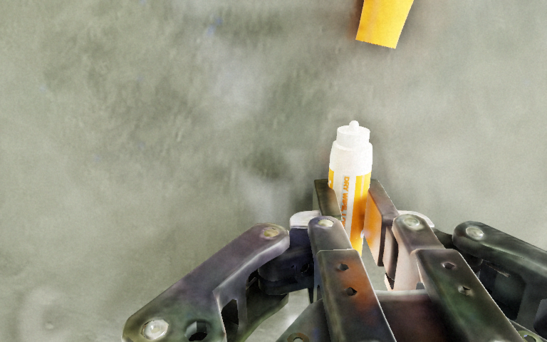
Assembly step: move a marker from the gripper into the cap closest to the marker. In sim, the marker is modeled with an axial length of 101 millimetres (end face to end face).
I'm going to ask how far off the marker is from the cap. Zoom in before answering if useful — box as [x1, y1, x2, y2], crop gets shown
[220, 10, 490, 280]
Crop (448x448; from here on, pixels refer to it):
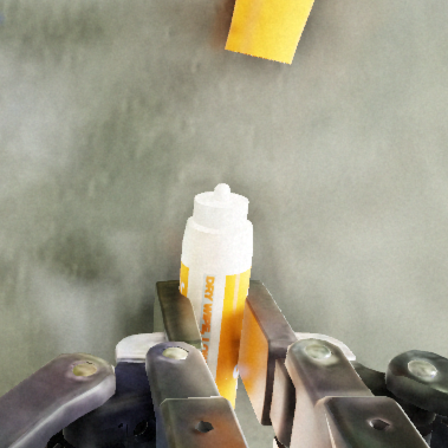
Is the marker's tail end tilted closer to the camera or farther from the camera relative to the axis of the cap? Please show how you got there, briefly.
If it were straight, the marker would be seen about 101° from end-on
It's seen about 106° from end-on
Its tail end leans 106 - 101 = 5° farther from the camera, so its leading end points closer to the camera
Answer: farther
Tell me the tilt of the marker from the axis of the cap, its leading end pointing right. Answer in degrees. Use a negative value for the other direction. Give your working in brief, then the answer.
Leading end at (222, 183)
30 mm back along its center line: (212, 296)
If it were straight, that would be at (189, 296)
The difference has a component of 22.3 px right
At about 3.98 px/mm, that's 22.3 / 3.98 = 5.6 mm
Its tail end leans asin(5.6 / 30) = 11° that way, so its leading end points left
Answer: -11
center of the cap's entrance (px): (257, 56)
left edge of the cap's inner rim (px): (227, 49)
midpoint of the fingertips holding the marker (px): (204, 312)
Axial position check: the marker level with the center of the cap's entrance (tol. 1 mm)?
no
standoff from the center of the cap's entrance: 29.1 mm
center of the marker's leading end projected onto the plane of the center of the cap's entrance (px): (260, 57)
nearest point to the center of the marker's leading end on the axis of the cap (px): (221, 177)
